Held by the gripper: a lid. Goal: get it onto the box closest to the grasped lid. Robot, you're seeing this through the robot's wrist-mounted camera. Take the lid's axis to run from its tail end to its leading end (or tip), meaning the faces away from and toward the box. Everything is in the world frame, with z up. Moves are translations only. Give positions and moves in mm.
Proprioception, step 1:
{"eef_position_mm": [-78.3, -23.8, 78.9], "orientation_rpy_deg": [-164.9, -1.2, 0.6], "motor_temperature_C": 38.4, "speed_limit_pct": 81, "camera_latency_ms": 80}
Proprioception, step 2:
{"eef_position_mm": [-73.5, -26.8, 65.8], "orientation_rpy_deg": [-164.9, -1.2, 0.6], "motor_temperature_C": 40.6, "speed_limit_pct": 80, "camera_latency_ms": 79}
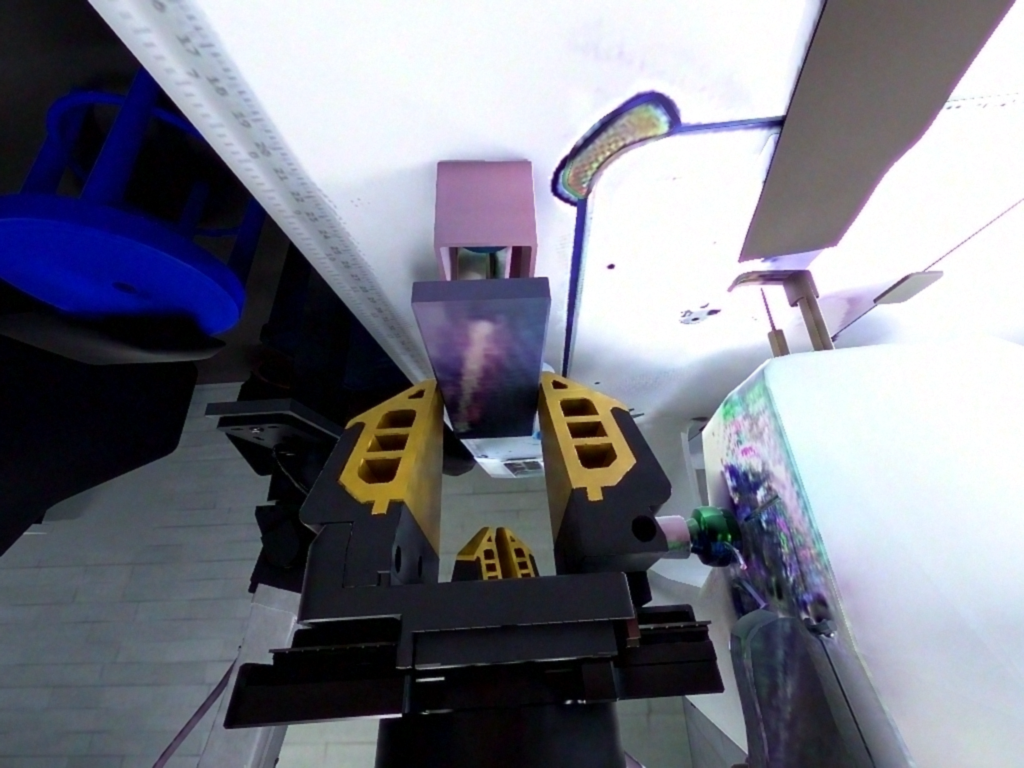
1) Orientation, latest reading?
[-164.9, -1.2, 0.6]

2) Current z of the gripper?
65.8 mm

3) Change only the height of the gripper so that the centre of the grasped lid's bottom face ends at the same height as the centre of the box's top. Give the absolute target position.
[-73.5, -26.8, 37.5]
